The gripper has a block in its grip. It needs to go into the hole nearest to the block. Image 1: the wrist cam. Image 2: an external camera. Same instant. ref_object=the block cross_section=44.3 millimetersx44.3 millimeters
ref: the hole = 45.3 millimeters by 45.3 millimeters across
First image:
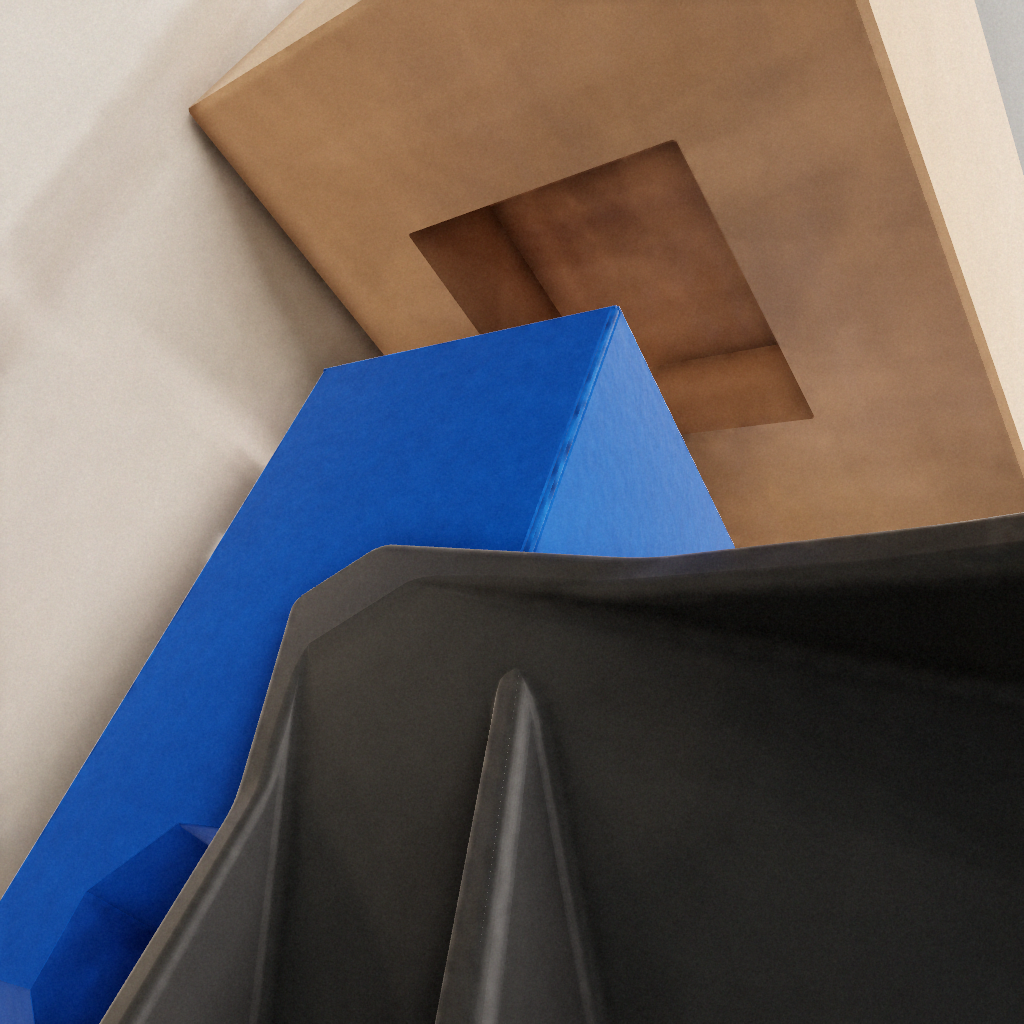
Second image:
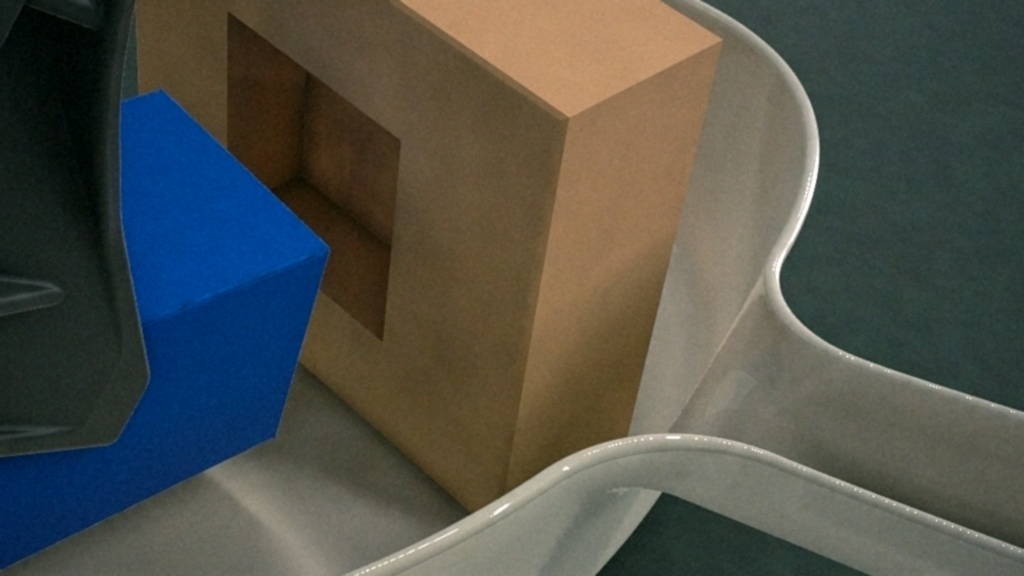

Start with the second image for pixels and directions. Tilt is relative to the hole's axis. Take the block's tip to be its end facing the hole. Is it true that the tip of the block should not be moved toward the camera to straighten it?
No
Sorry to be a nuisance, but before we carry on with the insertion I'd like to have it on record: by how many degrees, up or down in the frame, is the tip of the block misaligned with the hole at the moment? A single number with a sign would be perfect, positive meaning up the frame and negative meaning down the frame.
-4°
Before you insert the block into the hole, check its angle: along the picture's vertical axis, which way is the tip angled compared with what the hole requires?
Down
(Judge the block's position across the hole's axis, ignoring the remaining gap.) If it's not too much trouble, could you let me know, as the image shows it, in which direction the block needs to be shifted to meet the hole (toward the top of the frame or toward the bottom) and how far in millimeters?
Toward the top of the frame, 6.9 mm
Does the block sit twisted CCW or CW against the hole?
It sits twisted 6° CW.
